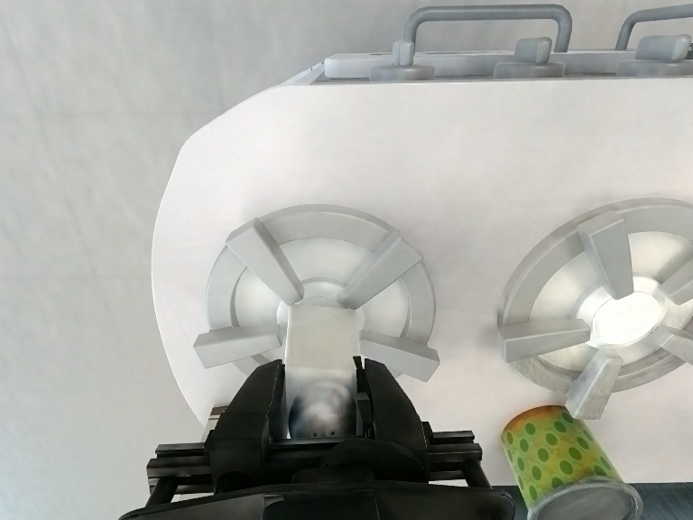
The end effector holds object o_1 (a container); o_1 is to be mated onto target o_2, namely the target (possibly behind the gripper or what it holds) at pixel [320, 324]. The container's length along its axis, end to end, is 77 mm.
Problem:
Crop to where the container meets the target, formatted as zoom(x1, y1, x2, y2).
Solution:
zoom(190, 170, 540, 520)
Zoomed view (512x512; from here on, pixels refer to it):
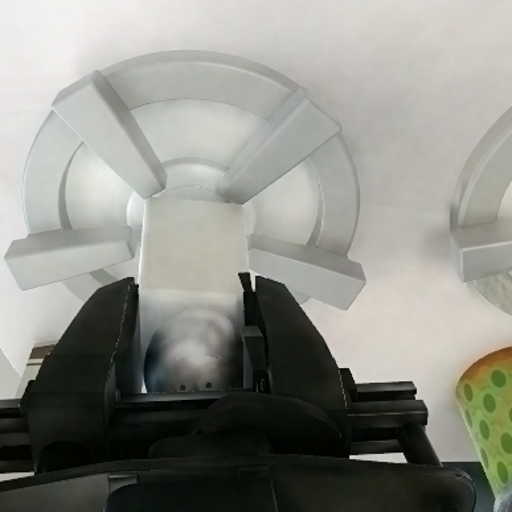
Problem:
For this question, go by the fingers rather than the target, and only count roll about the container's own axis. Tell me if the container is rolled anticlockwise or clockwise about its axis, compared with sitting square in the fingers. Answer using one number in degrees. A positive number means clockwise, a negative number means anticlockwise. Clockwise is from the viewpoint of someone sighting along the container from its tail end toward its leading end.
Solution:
+7
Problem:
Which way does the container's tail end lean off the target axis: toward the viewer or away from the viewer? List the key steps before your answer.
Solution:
Leading end at (190, 244)
50 mm back along its center line: (190, 328)
If it were straight, that would be at (180, 359)
The difference has a component of 27.6 px toward the viewer
At about 2.55 px/mm, that's 27.6 / 2.55 = 10.8 mm
Its tail end leans asin(10.8 / 50) = 12° that way, so its leading end points away from the viewer
Answer: Toward
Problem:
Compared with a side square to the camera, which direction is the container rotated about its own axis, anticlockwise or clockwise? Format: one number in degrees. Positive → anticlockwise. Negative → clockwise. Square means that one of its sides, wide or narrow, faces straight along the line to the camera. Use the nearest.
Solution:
-6
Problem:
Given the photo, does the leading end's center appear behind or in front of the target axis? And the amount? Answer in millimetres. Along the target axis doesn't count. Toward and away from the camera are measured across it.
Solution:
In front, 3.2 mm
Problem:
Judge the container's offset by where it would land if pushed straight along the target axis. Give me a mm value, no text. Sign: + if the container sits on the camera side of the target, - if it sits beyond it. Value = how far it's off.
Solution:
3.2
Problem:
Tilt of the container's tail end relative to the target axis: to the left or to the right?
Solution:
Right
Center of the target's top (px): (190, 226)
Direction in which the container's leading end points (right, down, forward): [-0.06, -0.27, 0.96]
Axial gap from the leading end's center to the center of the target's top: 14.6 mm
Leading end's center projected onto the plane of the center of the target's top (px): (192, 219)
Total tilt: 13 degrees
